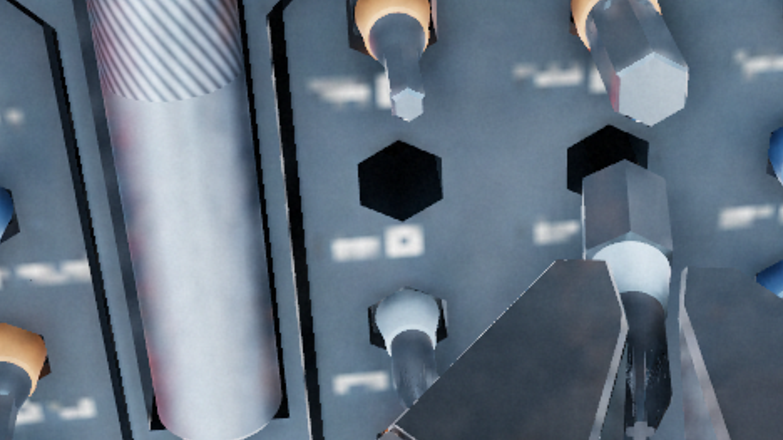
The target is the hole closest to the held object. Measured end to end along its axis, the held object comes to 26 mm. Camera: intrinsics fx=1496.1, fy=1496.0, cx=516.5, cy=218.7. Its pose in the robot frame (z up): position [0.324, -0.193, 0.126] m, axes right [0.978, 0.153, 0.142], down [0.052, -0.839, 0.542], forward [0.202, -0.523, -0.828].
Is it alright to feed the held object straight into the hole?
Not yet. Tilt the held object's back end 10° to the right and 2° nearer to the camera, pivoting on its leading end. Move the held object 5 mm further from the camera. Then push it straight in.

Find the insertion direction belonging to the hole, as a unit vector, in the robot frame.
[0.00, 0.00, -1.00]

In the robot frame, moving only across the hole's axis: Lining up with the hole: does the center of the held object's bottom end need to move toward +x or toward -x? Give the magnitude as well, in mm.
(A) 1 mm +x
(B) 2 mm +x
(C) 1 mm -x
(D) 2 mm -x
B

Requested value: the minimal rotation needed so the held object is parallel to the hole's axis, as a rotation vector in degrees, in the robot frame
[-7, 8, 0]

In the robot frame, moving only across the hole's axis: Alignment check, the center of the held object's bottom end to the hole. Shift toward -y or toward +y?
-y

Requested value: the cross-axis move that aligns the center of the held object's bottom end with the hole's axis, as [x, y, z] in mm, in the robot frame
[1.9, -4.2, 0.0]

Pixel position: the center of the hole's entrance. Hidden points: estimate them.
(608,165)

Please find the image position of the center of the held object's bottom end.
(622,192)

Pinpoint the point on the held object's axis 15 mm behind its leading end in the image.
(632,321)

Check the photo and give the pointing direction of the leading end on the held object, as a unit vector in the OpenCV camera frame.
[0.01, -0.62, 0.78]

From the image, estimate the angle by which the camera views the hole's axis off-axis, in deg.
33°

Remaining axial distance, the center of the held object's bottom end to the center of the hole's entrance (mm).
11 mm

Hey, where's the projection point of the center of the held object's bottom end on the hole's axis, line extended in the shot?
(635,237)

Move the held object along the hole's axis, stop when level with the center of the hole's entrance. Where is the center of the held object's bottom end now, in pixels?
(595,121)

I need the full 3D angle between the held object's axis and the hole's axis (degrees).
10°

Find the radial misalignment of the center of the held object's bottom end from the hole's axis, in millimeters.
5 mm
